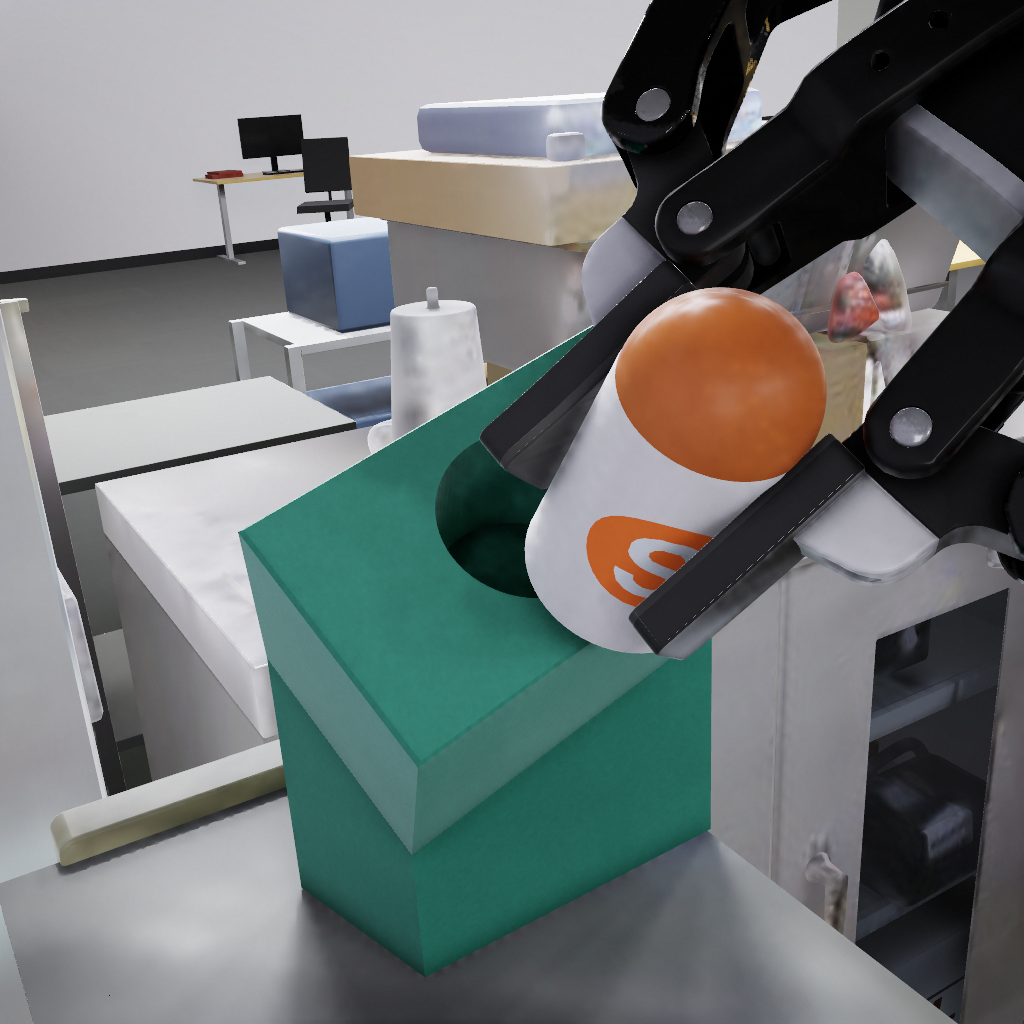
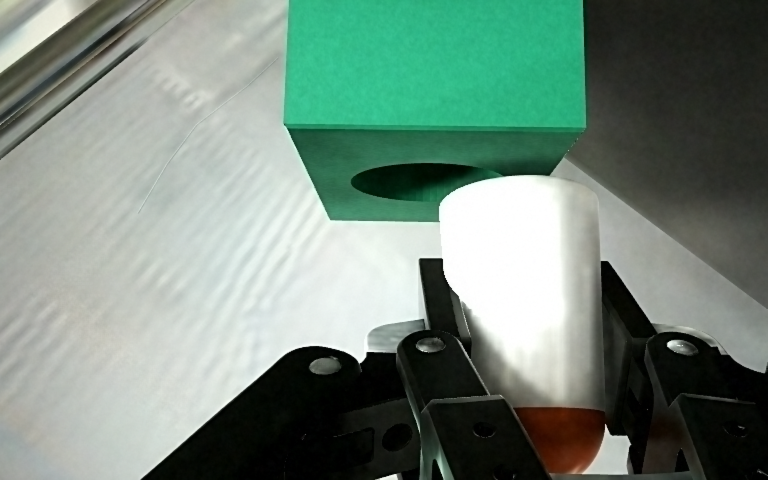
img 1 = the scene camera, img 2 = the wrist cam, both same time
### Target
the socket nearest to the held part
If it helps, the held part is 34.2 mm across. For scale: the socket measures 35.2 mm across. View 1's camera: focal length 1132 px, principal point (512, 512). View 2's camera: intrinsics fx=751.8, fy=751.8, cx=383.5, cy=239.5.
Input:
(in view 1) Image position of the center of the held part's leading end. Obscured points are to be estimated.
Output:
(621, 565)
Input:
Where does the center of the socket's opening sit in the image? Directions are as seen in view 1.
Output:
(533, 510)
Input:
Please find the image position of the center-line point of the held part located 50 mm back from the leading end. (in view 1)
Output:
(729, 372)
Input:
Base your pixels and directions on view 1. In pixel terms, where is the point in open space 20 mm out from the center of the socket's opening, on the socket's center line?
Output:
(546, 447)
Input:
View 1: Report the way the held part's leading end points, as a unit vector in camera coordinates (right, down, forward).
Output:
[-0.22, 0.56, 0.80]
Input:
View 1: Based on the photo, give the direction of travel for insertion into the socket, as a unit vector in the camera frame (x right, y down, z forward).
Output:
[-0.09, 0.51, 0.86]
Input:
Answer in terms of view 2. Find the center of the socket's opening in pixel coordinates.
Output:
(428, 184)
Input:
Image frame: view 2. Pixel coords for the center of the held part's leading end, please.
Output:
(517, 204)
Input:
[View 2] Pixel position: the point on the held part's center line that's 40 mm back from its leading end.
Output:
(527, 388)
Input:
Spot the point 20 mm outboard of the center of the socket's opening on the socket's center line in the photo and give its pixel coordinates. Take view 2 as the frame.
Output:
(427, 272)
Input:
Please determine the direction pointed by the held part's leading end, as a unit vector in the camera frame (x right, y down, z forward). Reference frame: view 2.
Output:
[0.00, -0.95, 0.31]
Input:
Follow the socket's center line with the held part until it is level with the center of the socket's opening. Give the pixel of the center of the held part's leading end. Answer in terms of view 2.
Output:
(517, 182)
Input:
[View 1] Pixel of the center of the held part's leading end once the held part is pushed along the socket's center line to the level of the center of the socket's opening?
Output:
(616, 578)
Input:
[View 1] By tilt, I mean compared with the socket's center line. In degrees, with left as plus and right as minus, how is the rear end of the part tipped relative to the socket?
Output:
-6°
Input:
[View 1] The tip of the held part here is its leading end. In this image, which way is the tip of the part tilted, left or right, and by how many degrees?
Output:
Left, 6 degrees
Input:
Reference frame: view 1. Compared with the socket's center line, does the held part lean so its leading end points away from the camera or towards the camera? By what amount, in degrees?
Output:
Towards, 6 degrees
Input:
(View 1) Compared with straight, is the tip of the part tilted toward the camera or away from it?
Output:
The tip is tilted 6° toward the camera.
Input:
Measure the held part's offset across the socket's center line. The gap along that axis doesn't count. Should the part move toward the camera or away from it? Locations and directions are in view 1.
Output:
away
